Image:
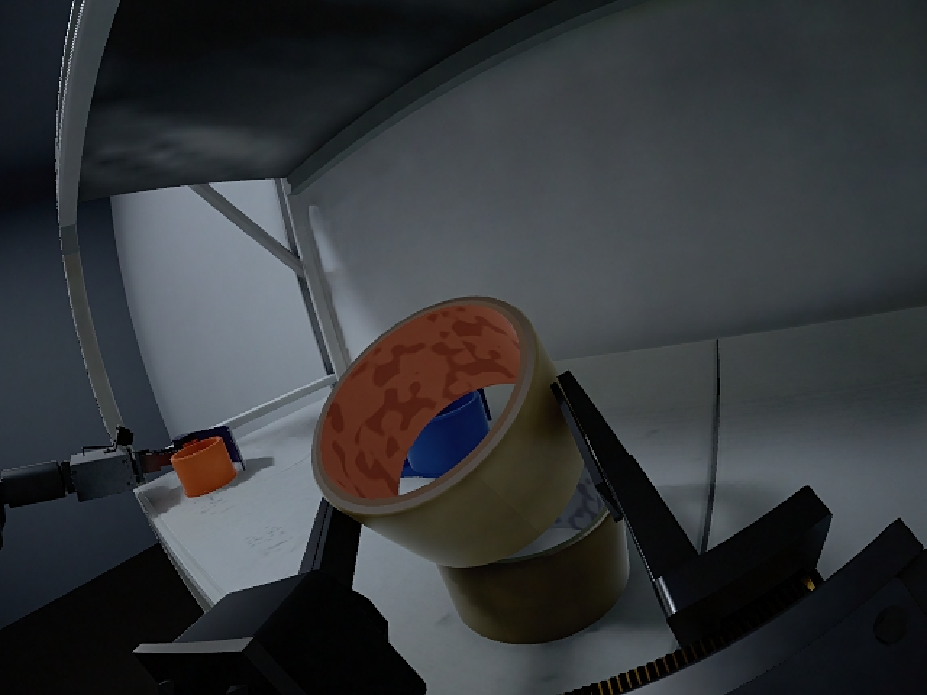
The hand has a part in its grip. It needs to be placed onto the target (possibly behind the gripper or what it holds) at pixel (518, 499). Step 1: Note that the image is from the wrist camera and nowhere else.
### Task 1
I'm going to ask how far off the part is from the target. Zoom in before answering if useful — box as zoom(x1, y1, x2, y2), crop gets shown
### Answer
zoom(280, 275, 700, 695)
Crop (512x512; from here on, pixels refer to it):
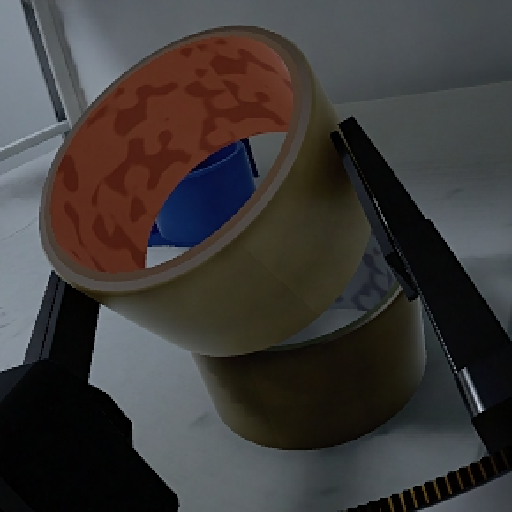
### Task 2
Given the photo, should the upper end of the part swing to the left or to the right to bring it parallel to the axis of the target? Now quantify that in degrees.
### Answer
17° right
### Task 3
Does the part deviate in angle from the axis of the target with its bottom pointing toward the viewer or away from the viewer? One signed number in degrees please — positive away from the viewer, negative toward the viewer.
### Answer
28
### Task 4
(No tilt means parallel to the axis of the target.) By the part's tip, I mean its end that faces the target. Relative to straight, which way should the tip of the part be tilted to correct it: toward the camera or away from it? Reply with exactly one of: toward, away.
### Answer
toward
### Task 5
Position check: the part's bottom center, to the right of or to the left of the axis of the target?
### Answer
Left
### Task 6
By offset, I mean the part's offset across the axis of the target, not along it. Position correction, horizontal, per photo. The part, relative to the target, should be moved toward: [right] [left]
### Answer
Right
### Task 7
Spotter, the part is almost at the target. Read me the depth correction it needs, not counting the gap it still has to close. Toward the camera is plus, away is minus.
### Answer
-4 mm
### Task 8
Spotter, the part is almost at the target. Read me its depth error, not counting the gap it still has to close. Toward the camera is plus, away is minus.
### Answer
+4 mm
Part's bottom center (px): [242, 226]
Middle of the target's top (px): [291, 273]
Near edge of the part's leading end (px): [295, 336]
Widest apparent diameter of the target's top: 246 px
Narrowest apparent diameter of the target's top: 130 px
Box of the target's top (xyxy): [175, 214, 414, 357]
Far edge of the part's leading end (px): [205, 147]
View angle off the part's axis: 42°
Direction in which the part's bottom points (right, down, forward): [0.49, 0.66, 0.57]
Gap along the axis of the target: 25 mm
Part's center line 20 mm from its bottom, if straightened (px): [224, 170]
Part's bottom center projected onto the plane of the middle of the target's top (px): [261, 288]
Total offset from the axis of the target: 12 mm
